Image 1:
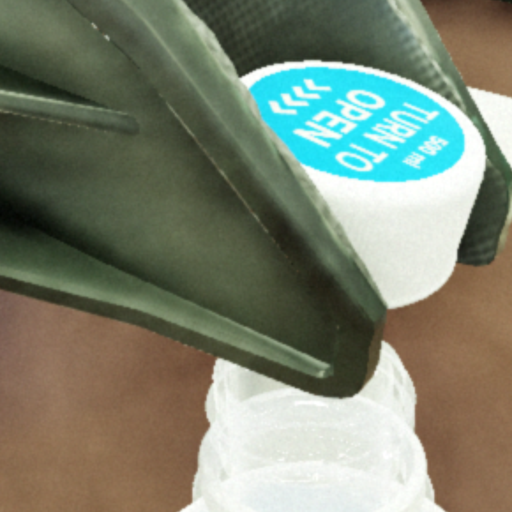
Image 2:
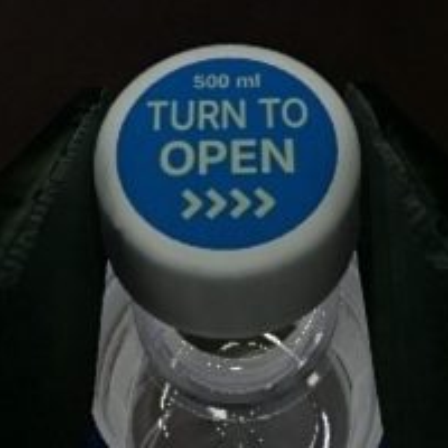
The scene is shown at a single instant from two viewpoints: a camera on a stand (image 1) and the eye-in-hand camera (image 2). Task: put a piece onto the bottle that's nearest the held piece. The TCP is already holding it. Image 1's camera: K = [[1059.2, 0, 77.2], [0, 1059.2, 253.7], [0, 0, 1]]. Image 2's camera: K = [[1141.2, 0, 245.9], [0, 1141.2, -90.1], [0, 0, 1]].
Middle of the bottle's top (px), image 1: [307, 369]
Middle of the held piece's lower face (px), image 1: [323, 227]
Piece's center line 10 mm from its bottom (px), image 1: [342, 157]
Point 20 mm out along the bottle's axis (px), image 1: [306, 236]
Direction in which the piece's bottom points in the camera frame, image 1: [-0.07, 0.79, 0.61]
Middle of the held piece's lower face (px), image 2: [230, 214]
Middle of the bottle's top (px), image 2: [235, 273]
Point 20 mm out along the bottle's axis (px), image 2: [232, 236]
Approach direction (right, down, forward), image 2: [0.01, 0.50, 0.86]
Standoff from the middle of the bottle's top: 21.8 mm
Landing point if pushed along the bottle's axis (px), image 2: [233, 257]
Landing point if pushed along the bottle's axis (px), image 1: [323, 373]
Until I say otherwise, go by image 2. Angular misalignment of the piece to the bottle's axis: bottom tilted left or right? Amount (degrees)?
1° right
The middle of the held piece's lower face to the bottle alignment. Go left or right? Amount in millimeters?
0.2 mm right
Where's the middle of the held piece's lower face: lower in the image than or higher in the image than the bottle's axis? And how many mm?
2.2 mm higher
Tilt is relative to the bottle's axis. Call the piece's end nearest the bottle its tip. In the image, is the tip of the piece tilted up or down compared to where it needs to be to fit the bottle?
down
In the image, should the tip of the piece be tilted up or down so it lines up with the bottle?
up
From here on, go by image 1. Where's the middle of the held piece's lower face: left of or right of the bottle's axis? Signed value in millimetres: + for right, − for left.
2.0
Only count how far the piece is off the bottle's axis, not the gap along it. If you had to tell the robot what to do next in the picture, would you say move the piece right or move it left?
I'd say move it left.
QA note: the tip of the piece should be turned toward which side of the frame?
Right
